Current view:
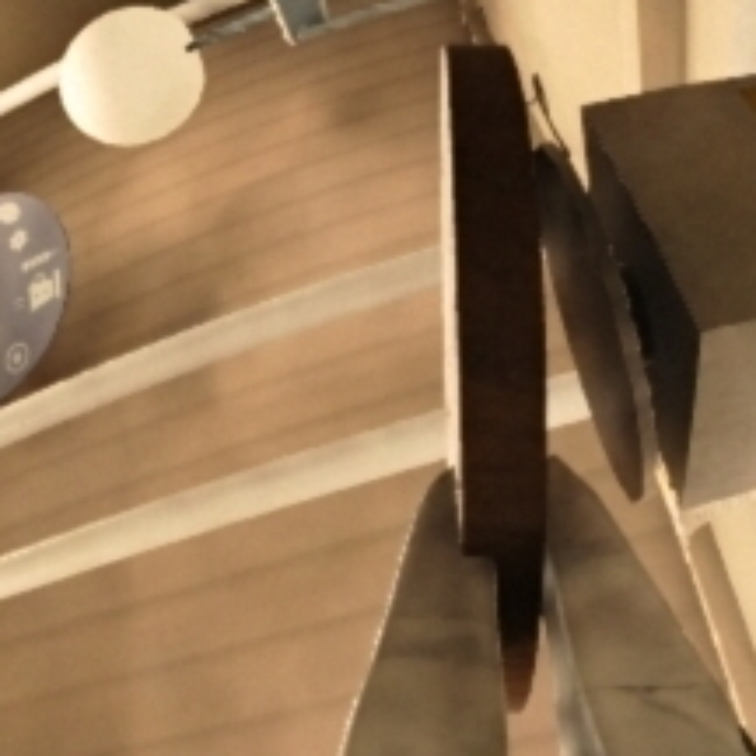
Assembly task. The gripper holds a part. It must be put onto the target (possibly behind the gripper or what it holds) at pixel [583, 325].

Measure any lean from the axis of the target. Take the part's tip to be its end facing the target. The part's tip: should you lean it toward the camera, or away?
toward
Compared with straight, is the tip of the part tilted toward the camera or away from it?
The tip is tilted 3.7° away from the camera.
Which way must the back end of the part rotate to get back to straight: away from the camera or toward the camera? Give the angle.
Away from the camera, 3.7°
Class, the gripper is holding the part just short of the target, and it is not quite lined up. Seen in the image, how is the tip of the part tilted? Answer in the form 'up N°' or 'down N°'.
down 14.7°
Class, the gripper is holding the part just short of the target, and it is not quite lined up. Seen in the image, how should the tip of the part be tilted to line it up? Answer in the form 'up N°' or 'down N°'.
up 14.7°
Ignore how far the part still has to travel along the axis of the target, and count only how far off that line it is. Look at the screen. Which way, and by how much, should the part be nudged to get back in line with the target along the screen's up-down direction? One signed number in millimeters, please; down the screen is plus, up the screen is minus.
-6 mm
